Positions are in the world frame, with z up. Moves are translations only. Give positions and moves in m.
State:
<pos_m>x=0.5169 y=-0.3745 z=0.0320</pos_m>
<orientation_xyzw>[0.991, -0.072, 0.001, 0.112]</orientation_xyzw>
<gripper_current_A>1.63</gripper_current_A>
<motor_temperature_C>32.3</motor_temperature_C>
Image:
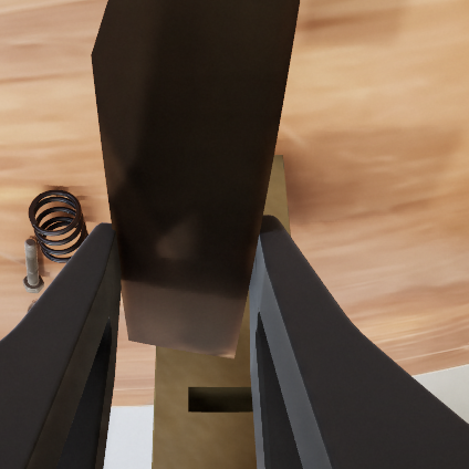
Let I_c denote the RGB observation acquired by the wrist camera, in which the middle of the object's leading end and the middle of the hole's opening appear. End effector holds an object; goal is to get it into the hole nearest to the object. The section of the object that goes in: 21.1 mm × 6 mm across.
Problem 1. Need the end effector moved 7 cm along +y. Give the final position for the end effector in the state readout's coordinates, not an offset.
x=0.5169 y=-0.3045 z=0.0320
